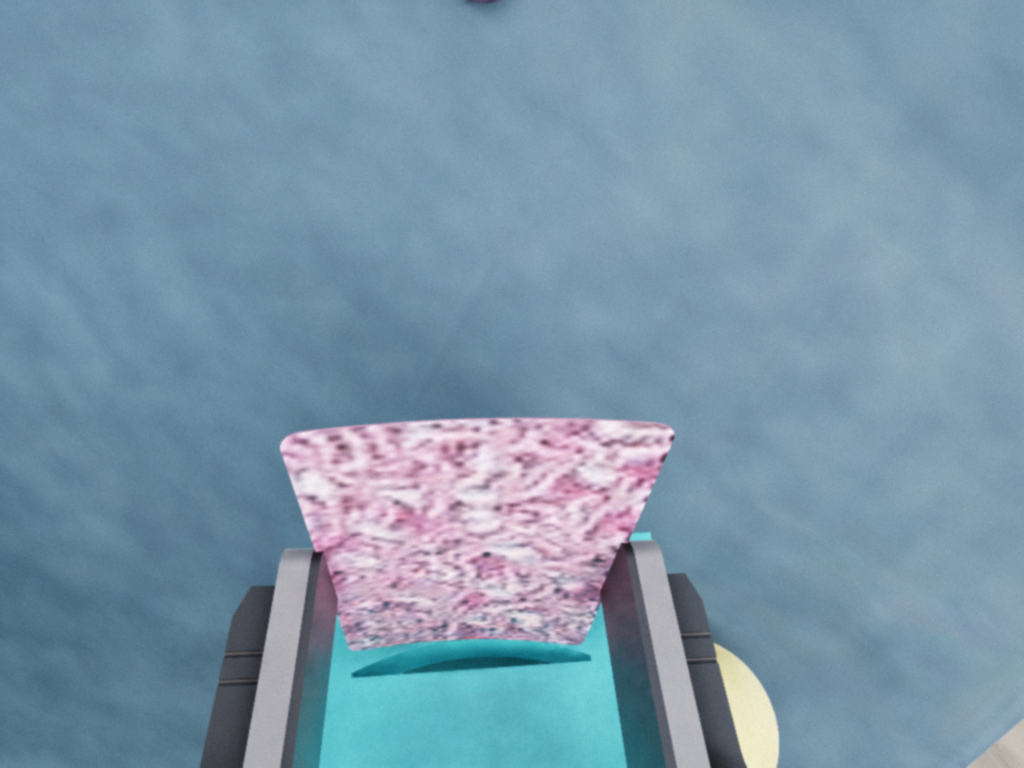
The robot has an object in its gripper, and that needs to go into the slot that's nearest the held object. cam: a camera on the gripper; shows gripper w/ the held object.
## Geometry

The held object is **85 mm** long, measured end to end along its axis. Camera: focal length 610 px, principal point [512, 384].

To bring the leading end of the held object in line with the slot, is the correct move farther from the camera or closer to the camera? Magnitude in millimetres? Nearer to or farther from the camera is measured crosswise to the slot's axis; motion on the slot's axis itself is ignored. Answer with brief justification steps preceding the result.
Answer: Leading end at [468, 643], slot at [471, 654]
Gap along the axis ≈ 9.0 mm
Pushed straight in, it lands at [471, 656]
Its miss has a component of 1.8 px closer to the camera
Scale that way ≈ 4.08 px/mm
Offset = 1.8 / 4.08 = 0.4 mm
Final answer: Farther, 0.4 mm
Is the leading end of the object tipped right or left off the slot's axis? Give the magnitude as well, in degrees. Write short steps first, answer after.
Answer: Leading end at [468, 643]
50 mm back along its center line: [475, 544]
If it were straight, that would be at [443, 547]
The difference has a component of 31.9 px right
At about 5.65 px/mm, that's 31.9 / 5.65 = 5.6 mm
Its tail end leans asin(5.6 / 50) = 6° that way, so its leading end points left
Final answer: Left, 6°
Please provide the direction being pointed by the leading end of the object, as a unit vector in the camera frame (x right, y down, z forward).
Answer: [-0.08, 0.67, 0.74]
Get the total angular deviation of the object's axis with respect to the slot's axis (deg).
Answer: 7°
